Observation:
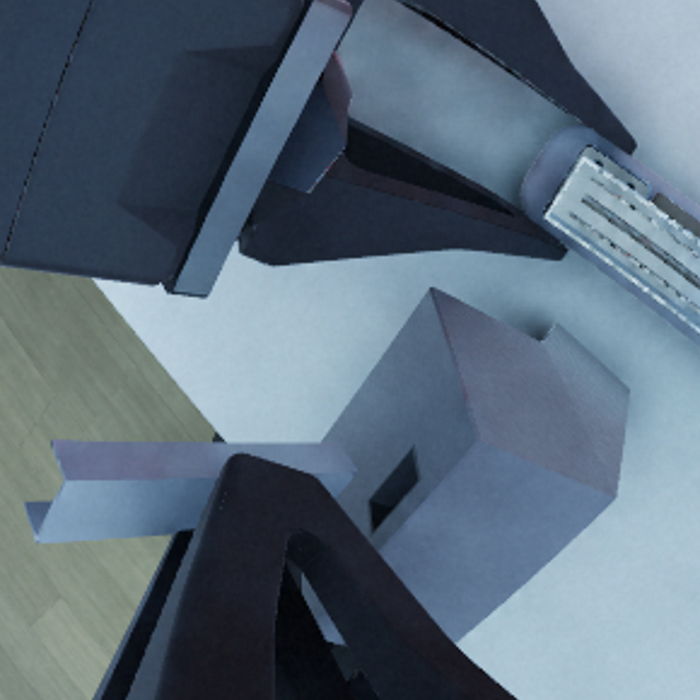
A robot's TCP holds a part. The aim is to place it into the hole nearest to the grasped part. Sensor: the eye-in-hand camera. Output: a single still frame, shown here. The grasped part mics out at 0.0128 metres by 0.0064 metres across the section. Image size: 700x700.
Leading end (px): (327, 482)
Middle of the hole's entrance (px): (392, 490)
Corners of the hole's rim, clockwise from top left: (412, 448), (418, 480), (373, 532), (369, 499)
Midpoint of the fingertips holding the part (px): (248, 497)
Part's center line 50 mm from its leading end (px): (50, 493)
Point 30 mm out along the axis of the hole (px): (236, 431)
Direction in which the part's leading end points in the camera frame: [0.73, 0.08, 0.68]
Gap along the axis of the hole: 12.1 mm
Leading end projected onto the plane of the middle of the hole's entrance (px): (388, 504)
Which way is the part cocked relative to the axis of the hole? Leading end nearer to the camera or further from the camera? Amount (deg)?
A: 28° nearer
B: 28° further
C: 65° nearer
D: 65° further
B
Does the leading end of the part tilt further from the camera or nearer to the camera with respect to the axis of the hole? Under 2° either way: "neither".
Further
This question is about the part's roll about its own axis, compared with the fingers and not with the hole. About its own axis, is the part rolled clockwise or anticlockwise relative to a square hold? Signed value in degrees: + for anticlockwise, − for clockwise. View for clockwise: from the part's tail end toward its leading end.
2
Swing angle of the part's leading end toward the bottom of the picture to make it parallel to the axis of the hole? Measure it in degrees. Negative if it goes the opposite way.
16
